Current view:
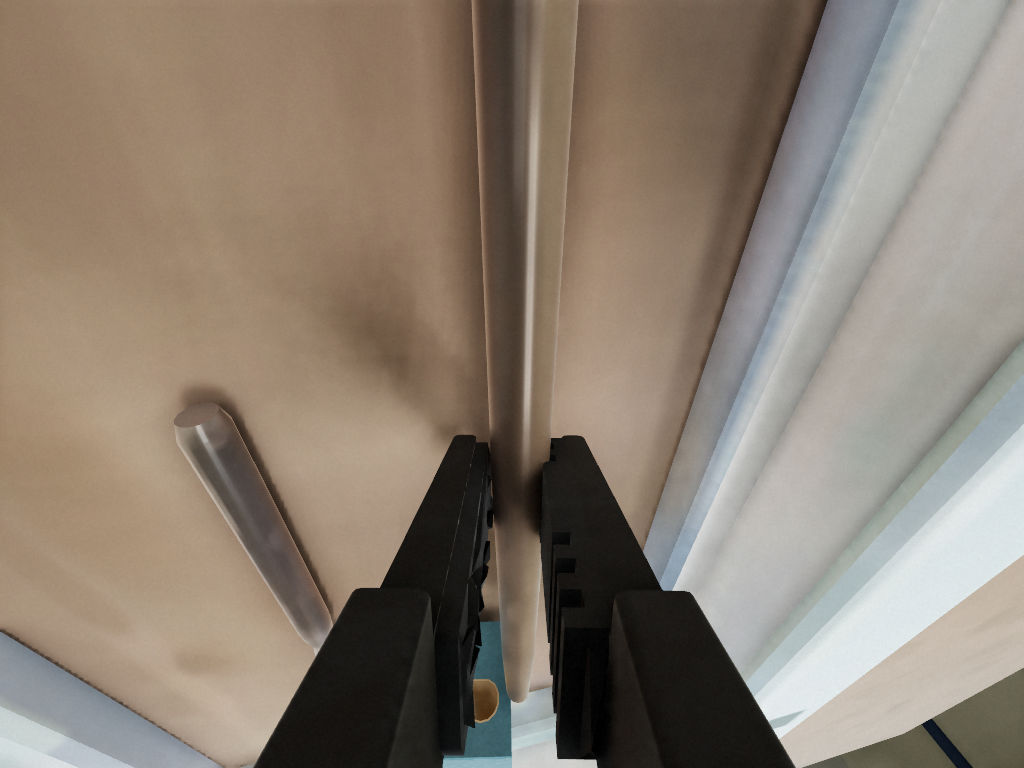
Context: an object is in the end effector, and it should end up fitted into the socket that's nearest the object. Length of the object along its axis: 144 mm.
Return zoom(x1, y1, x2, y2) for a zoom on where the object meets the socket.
zoom(440, 610, 590, 760)
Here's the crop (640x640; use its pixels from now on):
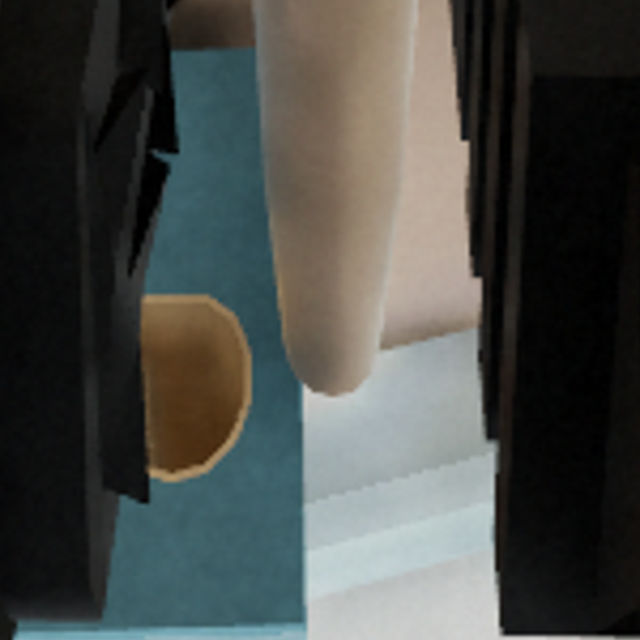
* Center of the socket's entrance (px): (172, 380)
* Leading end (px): (331, 349)
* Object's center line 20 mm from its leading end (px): (332, 178)
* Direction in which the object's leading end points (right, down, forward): [0.00, 0.85, 0.52]
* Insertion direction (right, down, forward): [0.00, 0.81, 0.59]
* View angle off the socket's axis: 17 deg
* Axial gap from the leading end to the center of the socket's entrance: 4.0 mm
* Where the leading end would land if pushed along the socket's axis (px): (330, 373)
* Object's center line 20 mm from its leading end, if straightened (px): (333, 211)
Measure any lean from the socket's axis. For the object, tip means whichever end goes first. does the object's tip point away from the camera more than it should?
no
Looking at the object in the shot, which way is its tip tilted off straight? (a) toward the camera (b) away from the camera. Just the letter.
a
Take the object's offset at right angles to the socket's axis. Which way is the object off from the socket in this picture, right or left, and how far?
Right, 9.7 mm
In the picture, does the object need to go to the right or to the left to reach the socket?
It needs to go to the left.
